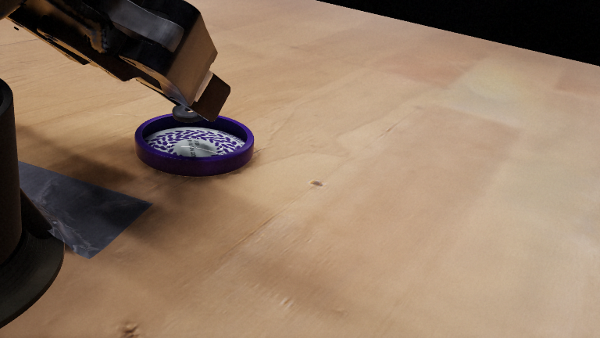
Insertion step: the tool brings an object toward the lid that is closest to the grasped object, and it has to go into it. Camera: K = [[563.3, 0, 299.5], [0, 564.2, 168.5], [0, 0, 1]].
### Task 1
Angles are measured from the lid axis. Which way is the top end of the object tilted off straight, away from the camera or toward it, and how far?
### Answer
Toward the camera, 5 degrees
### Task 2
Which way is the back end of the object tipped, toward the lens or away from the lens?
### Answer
Toward the lens
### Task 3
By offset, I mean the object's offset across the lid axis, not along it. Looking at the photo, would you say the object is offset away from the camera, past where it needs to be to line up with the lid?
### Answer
No
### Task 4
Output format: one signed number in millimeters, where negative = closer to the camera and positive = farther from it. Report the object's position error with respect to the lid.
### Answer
-3.9
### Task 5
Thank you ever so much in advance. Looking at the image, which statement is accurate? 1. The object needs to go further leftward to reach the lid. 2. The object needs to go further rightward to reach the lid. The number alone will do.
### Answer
2
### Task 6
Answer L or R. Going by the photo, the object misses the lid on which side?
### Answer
L
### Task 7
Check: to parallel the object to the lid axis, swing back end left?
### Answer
no
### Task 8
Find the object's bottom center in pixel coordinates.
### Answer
(191, 113)
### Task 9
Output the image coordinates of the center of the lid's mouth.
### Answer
(195, 134)
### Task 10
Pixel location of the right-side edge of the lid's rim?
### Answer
(247, 136)
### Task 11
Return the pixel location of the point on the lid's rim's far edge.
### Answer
(196, 114)
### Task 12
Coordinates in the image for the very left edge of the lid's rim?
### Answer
(141, 132)
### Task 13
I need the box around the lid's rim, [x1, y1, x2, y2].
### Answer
[141, 114, 247, 157]
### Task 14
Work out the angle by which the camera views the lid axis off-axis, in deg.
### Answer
65
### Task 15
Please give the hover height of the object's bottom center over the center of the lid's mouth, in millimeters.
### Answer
14.0
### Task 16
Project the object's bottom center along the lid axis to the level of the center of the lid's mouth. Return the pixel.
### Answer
(191, 137)
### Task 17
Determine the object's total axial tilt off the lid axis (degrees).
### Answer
9
